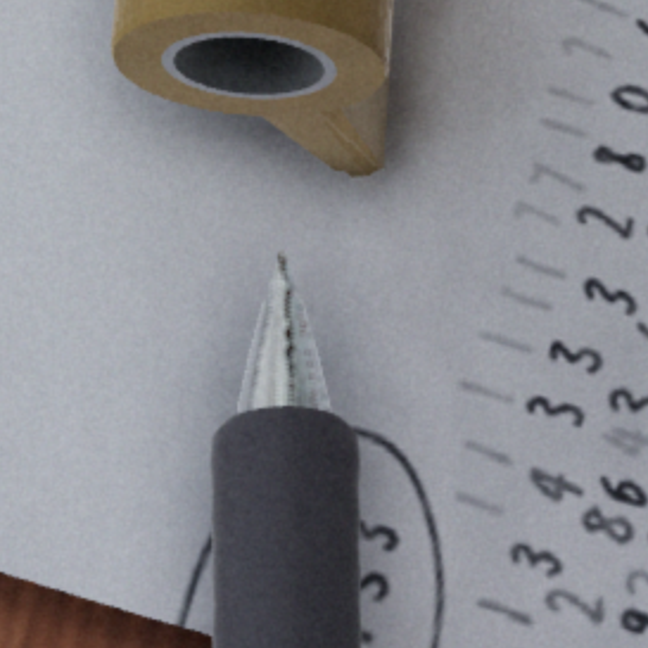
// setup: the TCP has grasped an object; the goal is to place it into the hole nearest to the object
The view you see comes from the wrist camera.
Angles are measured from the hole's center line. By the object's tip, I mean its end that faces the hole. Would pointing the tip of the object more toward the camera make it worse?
No

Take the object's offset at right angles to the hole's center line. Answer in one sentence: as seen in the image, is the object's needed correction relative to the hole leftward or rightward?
Its needed correction is leftward.

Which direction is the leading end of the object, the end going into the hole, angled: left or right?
left
